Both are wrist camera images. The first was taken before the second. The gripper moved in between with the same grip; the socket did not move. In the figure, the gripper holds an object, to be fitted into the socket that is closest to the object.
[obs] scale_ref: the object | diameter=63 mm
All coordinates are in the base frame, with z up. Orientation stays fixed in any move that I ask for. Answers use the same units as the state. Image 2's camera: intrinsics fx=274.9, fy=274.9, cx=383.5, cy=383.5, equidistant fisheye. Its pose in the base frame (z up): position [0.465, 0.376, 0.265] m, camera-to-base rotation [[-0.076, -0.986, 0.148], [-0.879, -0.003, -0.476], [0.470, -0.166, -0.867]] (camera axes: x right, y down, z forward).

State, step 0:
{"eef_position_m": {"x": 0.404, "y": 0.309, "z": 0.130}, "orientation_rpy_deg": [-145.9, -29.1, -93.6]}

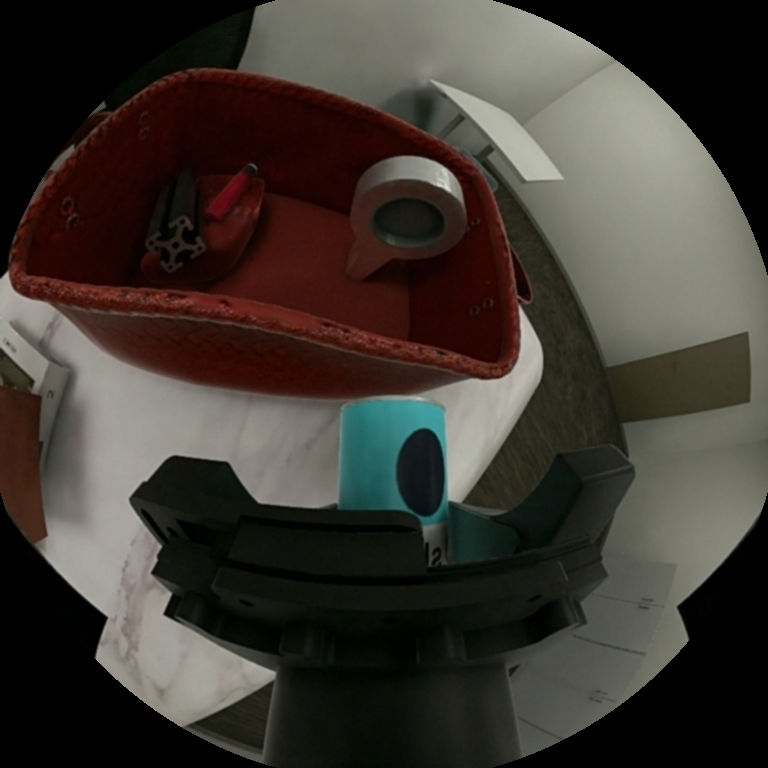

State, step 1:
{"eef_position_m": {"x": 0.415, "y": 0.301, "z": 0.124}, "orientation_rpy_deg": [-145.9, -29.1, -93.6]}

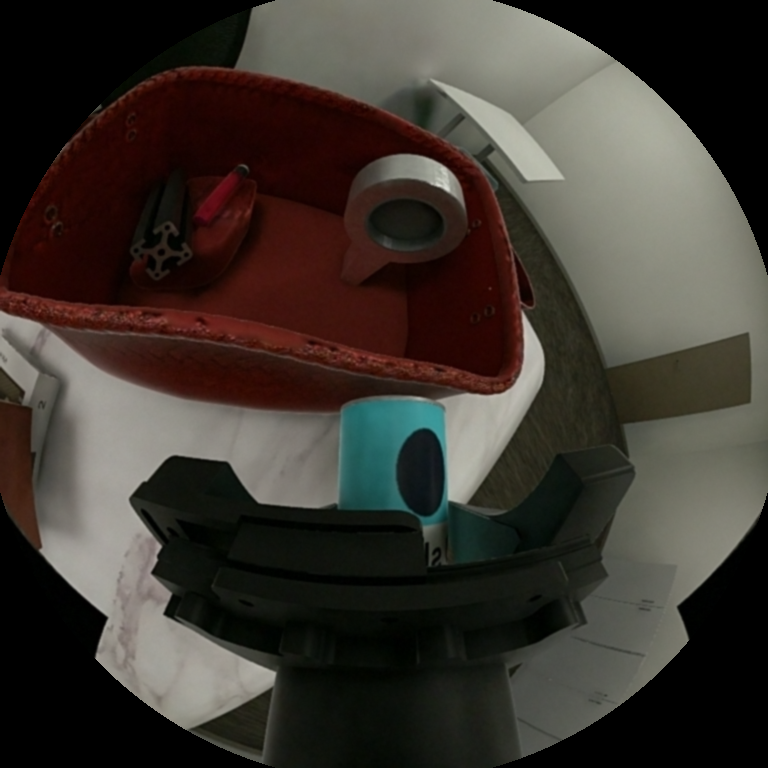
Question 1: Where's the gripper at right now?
{"x": 0.415, "y": 0.301, "z": 0.124}
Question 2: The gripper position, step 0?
{"x": 0.404, "y": 0.309, "z": 0.130}
